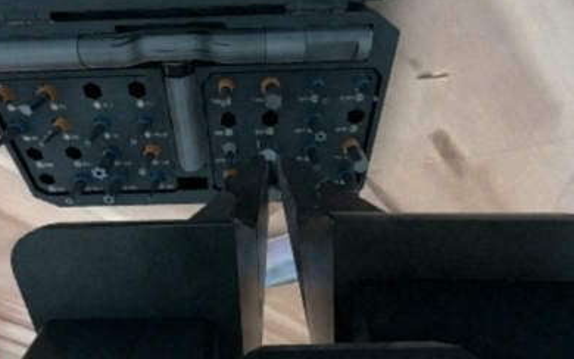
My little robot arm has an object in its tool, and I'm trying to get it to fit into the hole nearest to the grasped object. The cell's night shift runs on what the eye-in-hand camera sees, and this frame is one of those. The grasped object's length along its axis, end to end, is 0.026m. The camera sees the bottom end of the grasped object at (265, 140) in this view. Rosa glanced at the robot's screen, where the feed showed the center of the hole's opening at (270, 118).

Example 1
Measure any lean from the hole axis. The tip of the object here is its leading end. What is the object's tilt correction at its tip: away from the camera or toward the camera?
The tip needs 4° away from the camera.
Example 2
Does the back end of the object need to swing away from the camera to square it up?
No
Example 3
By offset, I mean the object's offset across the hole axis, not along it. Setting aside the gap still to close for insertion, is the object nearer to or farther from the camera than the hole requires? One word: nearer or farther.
farther
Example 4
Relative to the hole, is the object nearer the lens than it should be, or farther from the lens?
Farther
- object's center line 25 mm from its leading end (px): (271, 186)
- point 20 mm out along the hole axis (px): (274, 146)
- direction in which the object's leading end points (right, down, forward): [-0.02, -0.57, 0.82]
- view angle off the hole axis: 30°
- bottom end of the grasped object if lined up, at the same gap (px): (272, 129)
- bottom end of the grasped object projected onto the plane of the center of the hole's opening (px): (264, 128)
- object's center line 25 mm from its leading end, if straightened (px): (270, 182)
